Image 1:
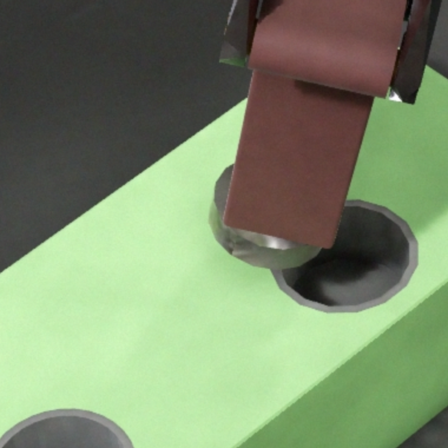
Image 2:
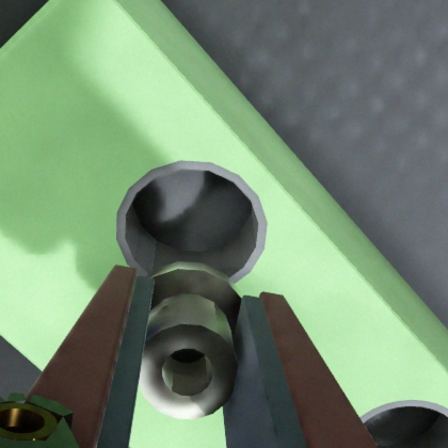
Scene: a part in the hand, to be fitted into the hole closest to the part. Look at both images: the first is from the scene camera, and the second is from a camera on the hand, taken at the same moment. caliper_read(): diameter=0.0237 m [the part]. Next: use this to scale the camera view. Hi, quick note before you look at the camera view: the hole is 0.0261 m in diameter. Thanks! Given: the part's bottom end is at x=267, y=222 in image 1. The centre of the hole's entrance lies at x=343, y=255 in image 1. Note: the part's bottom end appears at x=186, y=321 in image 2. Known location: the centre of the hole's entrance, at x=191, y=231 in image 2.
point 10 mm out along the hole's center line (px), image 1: x=340, y=222
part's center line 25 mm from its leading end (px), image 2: x=186, y=367
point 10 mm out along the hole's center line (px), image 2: x=190, y=254
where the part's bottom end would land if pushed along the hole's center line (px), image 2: x=187, y=293
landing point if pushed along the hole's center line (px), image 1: x=272, y=257
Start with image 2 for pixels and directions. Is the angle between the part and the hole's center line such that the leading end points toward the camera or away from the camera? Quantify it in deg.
away, 16°
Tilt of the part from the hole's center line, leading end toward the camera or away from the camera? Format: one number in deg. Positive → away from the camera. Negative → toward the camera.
16
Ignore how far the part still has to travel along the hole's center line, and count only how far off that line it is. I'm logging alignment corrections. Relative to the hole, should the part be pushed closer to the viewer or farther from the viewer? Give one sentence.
It should be pushed closer to the viewer.
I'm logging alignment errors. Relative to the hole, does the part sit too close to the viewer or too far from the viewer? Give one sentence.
It sits too far from the viewer.
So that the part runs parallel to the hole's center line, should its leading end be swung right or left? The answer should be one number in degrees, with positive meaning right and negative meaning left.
1
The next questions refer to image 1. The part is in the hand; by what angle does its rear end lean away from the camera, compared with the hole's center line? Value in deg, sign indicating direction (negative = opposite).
-2
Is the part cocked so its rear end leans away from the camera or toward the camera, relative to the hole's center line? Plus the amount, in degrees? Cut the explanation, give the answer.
toward, 2°
